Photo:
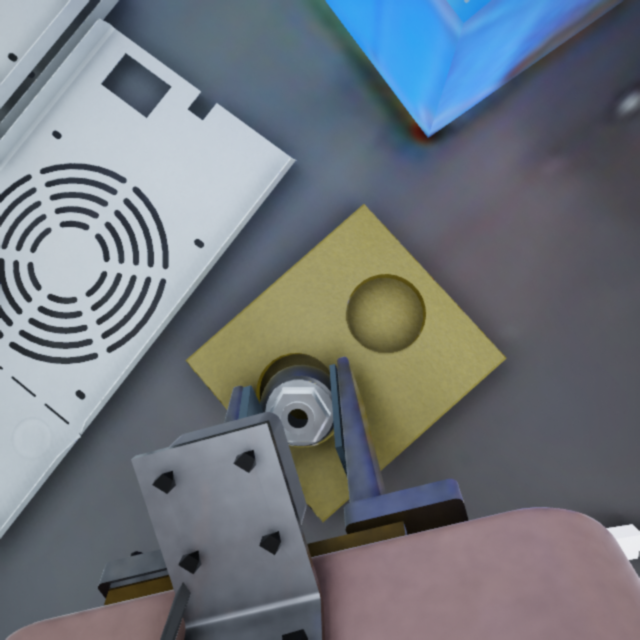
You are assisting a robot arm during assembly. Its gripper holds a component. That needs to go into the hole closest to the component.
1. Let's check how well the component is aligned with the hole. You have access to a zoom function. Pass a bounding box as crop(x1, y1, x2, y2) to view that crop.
crop(230, 280, 410, 460)
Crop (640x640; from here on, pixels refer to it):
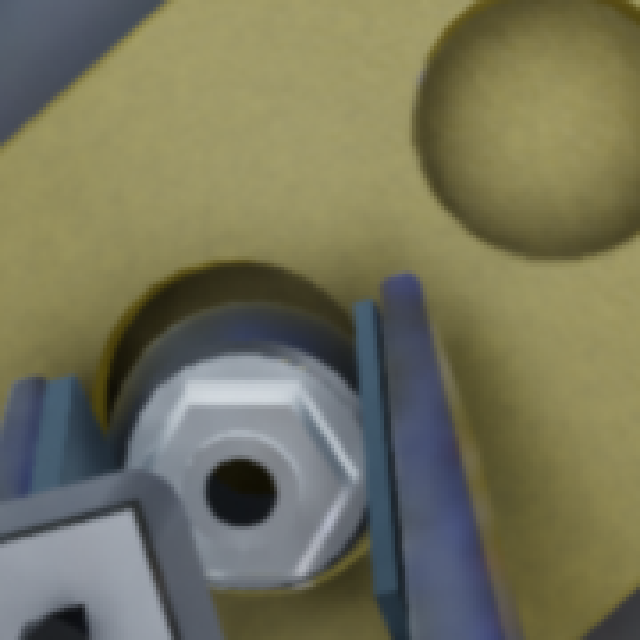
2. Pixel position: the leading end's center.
(257, 442)
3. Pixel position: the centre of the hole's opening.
(234, 402)
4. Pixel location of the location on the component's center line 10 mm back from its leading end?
(246, 475)
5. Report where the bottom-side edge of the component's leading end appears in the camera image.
(261, 579)
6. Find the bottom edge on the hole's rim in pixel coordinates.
(233, 546)
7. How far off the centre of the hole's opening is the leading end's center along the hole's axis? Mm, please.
Unclear from nearly end-on: roughly 0 to 21 mm. A look from the side would help.
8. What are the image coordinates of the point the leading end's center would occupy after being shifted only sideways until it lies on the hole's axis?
(225, 405)
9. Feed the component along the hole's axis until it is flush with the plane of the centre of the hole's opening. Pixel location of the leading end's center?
(265, 437)
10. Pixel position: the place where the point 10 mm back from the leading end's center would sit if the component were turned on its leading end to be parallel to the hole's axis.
(249, 447)
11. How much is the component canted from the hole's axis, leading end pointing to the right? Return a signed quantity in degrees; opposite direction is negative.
2
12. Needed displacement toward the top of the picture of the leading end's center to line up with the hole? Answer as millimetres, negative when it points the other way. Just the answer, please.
3.7
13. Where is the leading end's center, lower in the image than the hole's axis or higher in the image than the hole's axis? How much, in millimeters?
3.7 mm lower
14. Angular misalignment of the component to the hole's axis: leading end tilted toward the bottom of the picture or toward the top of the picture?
up
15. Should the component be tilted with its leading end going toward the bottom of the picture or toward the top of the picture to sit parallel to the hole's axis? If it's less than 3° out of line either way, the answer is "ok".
down
